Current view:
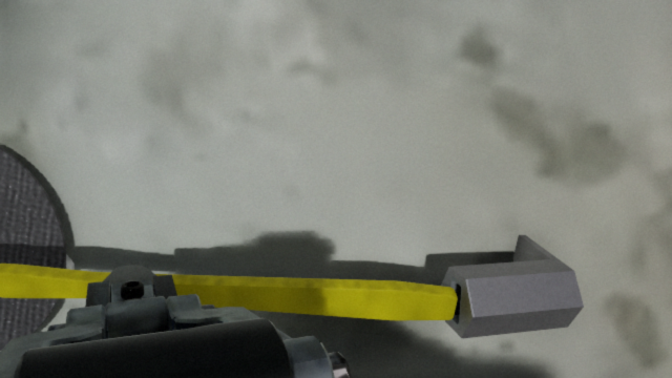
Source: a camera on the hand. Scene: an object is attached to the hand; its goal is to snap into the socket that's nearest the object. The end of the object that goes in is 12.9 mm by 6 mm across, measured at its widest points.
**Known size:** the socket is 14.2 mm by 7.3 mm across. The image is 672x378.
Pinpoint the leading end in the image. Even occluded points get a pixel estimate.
(454, 303)
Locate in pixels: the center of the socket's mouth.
(454, 301)
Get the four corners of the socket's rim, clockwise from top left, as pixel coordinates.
(451, 278), (461, 286), (458, 325), (448, 316)
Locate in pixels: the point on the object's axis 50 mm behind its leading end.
(307, 295)
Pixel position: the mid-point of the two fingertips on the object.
(129, 283)
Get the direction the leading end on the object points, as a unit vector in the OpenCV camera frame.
[1.00, 0.07, 0.06]
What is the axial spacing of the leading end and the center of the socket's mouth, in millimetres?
2 mm
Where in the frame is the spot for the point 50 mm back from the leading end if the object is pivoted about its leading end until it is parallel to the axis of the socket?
(309, 316)
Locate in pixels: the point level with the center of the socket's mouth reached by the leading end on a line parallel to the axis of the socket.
(459, 303)
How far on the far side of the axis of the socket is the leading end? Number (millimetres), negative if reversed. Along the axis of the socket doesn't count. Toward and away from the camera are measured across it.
-3
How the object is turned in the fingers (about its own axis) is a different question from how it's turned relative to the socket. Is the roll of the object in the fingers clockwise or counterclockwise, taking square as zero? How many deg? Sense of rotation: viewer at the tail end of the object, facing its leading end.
Clockwise, 10°
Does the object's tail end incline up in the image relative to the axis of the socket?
Yes
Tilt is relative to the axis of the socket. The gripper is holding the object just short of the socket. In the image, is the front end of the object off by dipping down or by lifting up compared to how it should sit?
down
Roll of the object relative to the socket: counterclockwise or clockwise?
Clockwise
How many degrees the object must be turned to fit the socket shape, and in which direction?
13° counterclockwise
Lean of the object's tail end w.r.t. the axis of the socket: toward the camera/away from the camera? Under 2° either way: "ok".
Away
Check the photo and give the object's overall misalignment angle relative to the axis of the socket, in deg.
11°
